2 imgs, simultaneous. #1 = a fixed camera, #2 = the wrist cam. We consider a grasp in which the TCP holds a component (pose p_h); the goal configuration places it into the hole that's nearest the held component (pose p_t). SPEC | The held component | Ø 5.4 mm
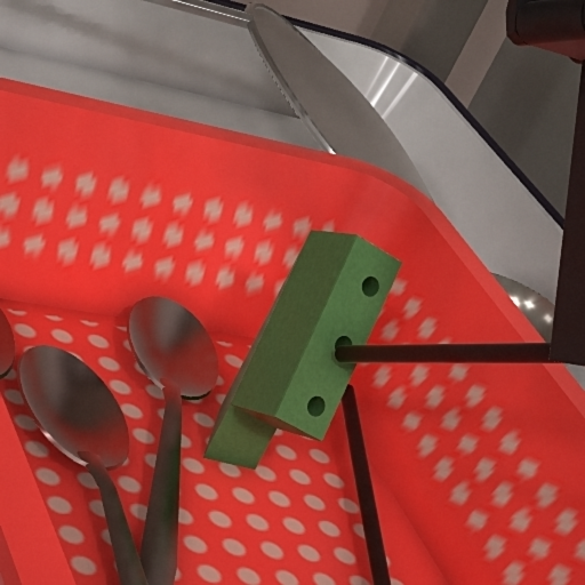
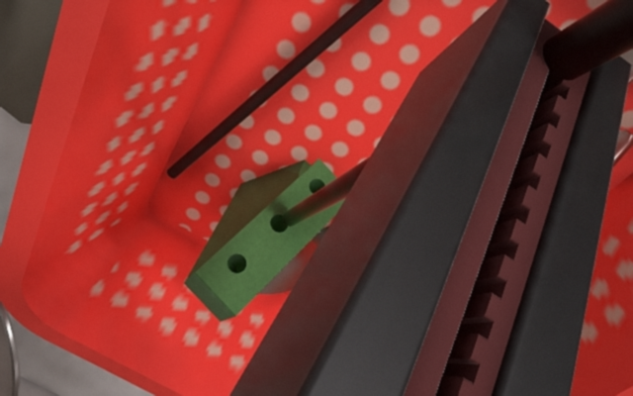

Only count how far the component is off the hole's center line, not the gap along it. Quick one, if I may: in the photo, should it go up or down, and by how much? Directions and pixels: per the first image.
Up, 2 mm
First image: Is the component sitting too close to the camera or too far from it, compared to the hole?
Too close
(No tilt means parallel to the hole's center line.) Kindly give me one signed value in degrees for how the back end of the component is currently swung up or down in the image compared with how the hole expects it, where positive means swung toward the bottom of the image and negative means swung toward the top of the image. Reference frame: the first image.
-7°
